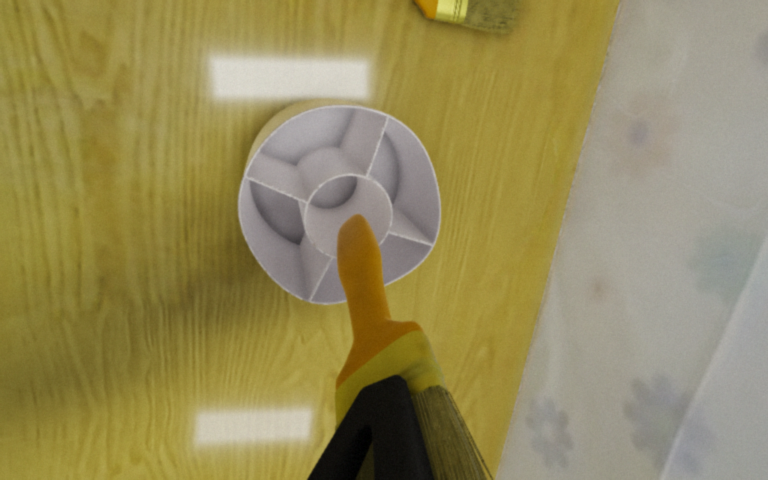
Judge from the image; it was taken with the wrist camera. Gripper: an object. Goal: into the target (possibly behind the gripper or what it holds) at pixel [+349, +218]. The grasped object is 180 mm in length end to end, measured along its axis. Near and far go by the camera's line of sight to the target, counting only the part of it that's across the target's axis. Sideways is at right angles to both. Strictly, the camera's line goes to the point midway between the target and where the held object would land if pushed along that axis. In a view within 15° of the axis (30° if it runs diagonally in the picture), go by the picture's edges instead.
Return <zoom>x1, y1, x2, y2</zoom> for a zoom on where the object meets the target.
<zoom>260, 120, 420, 280</zoom>
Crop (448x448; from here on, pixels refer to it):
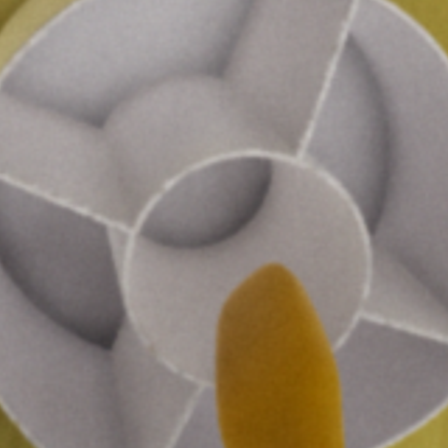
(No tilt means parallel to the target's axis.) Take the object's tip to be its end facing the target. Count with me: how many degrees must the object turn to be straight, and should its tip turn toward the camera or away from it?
3.3 degrees, away from the camera.
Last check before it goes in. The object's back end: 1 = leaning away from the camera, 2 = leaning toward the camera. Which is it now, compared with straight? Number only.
1
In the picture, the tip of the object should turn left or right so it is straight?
left
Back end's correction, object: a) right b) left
a
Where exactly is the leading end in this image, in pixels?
x=255, y=284
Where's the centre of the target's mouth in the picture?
x=250, y=274
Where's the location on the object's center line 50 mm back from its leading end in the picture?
x=280, y=409
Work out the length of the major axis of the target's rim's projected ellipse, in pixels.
239 px
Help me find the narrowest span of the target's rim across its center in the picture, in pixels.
226 px
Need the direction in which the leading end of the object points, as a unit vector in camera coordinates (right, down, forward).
[-0.15, -0.44, 0.89]
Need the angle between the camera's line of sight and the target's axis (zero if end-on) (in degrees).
19.4 degrees
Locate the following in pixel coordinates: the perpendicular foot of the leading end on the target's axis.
x=256, y=286
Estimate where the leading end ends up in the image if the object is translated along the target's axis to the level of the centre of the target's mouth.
x=248, y=273
